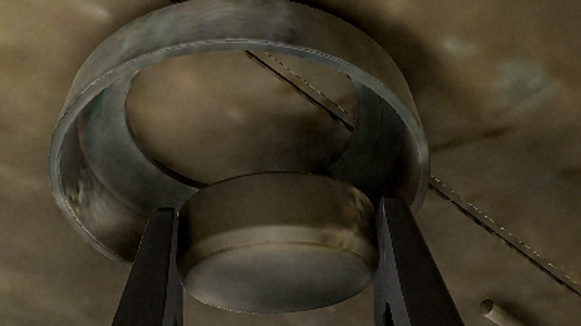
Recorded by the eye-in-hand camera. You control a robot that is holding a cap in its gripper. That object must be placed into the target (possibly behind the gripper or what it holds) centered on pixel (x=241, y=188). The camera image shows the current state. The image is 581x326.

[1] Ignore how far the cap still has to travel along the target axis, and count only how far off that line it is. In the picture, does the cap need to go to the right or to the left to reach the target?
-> It needs to go to the left.
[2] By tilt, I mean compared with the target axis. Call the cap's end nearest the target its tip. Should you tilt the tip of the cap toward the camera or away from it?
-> away
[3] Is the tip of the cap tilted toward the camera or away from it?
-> toward
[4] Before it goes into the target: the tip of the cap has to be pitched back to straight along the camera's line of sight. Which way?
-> Away from the lens
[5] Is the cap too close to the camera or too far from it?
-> Too far
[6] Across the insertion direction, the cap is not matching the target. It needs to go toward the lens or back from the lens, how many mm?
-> Toward the lens, 1 mm.
